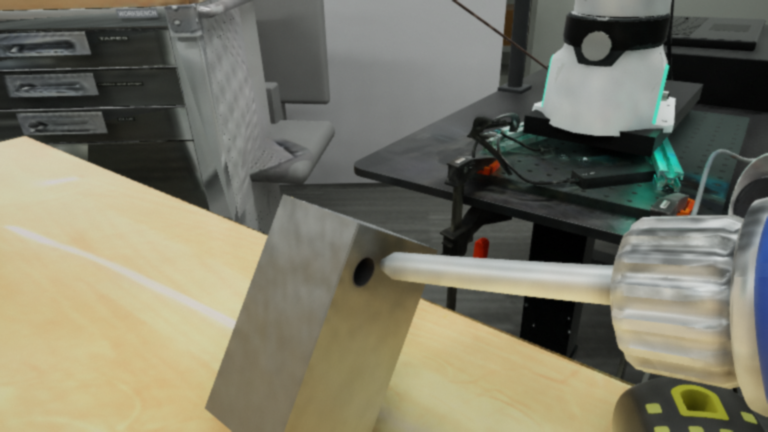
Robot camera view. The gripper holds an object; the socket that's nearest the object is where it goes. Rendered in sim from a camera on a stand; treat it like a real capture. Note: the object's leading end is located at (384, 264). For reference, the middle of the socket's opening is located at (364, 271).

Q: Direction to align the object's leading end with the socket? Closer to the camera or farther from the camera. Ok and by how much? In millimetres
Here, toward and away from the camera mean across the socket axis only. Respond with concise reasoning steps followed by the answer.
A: Leading end at (384, 264), socket at (364, 271)
Gap along the axis ≈ 3.2 mm
Pushed straight in, it lands at (374, 260)
Its miss has a component of 4.7 px farther from the camera
Scale that way ≈ 2.32 px/mm
Offset = 4.7 / 2.32 = 2.0 mm
Answer: Closer, 2.0 mm

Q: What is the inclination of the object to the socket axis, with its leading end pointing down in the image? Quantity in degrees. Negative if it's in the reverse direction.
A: 11

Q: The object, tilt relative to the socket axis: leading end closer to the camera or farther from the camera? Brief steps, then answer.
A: If it were straight, the object would be seen about 58° from end-on
It's seen about 42° from end-on
Its rear end leans 58 - 42 = 16° closer to the camera, so its leading end points farther from the camera
Answer: Farther
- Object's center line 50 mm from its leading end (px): (586, 284)
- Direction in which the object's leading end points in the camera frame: [-0.67, 0.01, 0.74]
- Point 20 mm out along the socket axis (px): (434, 303)
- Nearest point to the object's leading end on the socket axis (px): (374, 276)
